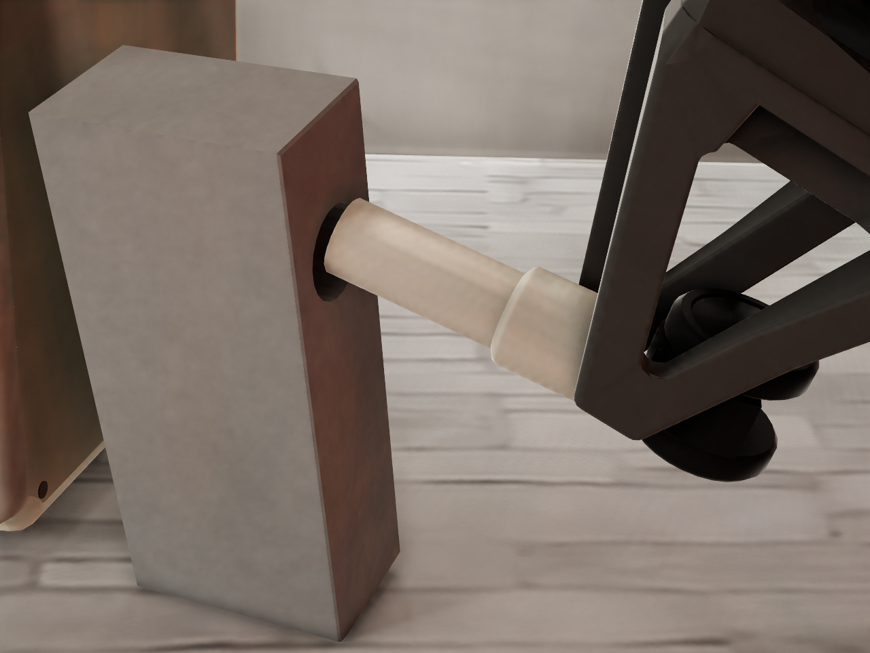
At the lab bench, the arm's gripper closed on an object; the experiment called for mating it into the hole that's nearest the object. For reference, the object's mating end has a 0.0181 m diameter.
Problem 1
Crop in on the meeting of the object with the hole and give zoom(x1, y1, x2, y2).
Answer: zoom(230, 10, 620, 400)
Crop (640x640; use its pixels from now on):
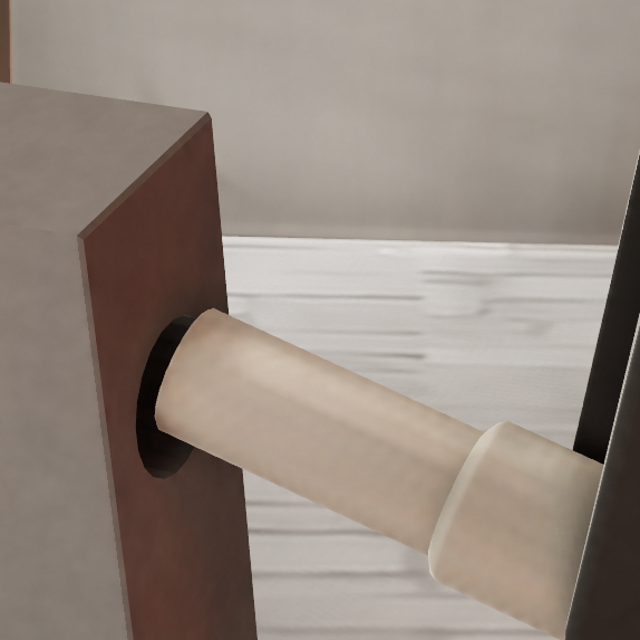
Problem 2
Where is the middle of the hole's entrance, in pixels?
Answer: (174, 397)
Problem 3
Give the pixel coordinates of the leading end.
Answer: (184, 367)
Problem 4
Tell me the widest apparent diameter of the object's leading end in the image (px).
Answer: 133 px
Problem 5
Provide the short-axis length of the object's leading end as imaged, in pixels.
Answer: 32 px
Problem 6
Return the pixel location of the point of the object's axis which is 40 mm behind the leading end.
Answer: (491, 510)
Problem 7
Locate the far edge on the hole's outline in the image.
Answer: (208, 403)
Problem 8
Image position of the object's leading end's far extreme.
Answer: (201, 368)
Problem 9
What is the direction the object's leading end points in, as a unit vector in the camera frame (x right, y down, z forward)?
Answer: [-0.89, -0.42, 0.16]
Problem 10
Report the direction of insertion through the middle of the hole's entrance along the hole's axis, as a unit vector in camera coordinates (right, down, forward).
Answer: [-0.92, -0.19, 0.35]
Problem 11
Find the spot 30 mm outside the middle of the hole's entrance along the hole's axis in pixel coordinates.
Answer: (404, 441)
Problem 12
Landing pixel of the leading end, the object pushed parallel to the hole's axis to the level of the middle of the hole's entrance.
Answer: (157, 362)
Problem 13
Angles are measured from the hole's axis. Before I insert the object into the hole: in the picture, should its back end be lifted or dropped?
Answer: Lifted
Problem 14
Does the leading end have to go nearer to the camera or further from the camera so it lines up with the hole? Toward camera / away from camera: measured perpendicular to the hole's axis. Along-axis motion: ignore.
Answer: further
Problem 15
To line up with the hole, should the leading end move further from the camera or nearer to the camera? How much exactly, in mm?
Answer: further, 6.5 mm
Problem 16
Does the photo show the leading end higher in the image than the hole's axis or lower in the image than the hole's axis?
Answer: higher
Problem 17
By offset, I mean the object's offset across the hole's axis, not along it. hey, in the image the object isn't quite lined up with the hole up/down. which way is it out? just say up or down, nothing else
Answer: up
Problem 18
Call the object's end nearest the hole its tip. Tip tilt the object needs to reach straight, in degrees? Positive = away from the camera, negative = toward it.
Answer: +11°
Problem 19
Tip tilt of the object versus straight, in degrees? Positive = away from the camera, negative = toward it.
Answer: -11°
